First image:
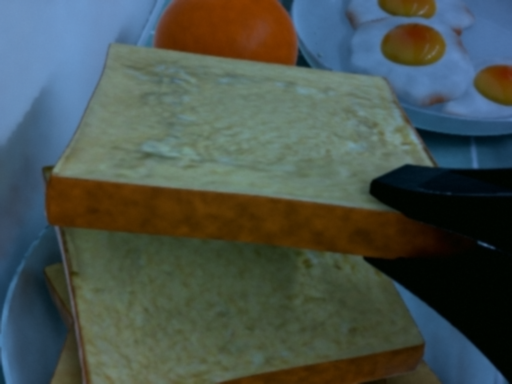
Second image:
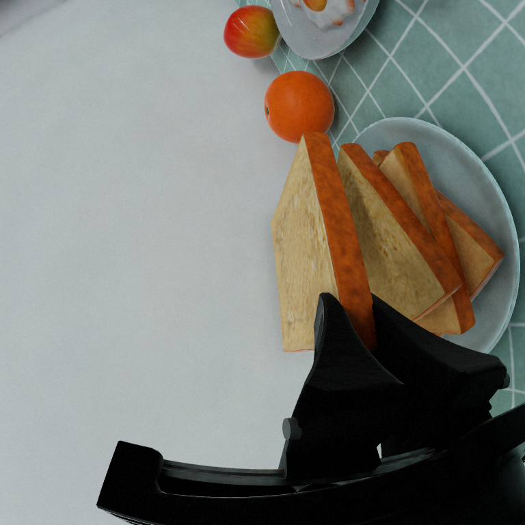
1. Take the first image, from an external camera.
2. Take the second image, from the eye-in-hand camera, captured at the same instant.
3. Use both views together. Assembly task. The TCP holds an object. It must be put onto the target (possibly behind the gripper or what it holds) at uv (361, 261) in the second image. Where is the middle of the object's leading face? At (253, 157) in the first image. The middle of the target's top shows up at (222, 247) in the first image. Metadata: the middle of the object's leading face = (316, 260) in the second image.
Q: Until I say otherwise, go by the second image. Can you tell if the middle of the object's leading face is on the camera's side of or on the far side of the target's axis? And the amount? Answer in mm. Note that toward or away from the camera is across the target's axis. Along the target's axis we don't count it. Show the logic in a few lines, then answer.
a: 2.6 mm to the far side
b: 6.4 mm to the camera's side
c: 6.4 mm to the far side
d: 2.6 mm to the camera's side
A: The second image: leading end at (316, 260), target at (361, 261)
The first image: leading end at (253, 157), target at (222, 247)
Let g be the gap along the axis, d the offset away from the second image's camera, and s the offset downward in the second image
s ≈ -10.2 mm
In the second image it looks 27.0 mm out along the axis: 0.87 g + 0.5 d + 0.02 s = 27.0
In the first image it looks 7.8 mm across the axis (right is positive): -0.99 d - 0.14 s = 7.8
Solving: g = 35.0 mm, d = -6.4 mm
=> b

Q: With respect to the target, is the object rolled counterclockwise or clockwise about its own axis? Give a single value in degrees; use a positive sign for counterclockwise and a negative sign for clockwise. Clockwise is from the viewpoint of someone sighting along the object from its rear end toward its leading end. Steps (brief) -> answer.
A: Across its leading end, its midline runs from (303, 186) to (328, 349)
Matched to the target, that would run from (298, 198) to (337, 346)
So it's rolled about 15° clockwise
=> -15

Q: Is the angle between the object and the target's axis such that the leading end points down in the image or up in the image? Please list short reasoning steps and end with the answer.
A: Leading end at (316, 260)
10 mm back along its center line: (301, 260)
If it were straight, that would be at (302, 264)
The difference has a component of 3.8 px up in the image
At about 1.6 px/mm, that's 3.8 / 1.6 = 2.4 mm
Its rear end leans asin(2.4 / 10) = 14° that way, so its leading end points down in the image
=> Down

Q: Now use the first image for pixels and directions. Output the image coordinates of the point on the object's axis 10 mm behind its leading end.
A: (258, 130)

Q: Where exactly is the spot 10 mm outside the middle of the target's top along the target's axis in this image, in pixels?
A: (224, 227)

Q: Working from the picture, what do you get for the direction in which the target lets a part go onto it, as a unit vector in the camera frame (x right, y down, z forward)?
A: [-0.09, 0.74, 0.66]

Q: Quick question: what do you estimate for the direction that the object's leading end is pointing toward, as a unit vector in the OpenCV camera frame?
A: [-0.15, 0.87, 0.47]

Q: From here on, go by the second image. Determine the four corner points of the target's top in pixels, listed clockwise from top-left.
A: (339, 145), (452, 293), (369, 353), (315, 246)

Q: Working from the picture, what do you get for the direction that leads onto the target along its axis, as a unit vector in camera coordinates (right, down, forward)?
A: [0.95, -0.28, 0.16]

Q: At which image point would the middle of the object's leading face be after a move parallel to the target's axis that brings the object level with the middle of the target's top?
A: (361, 246)

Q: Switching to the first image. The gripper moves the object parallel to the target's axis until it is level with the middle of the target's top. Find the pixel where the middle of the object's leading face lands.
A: (245, 231)

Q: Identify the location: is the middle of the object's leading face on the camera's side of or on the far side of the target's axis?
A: Far side

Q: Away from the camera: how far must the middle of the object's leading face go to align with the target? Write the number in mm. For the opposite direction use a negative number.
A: -9.3
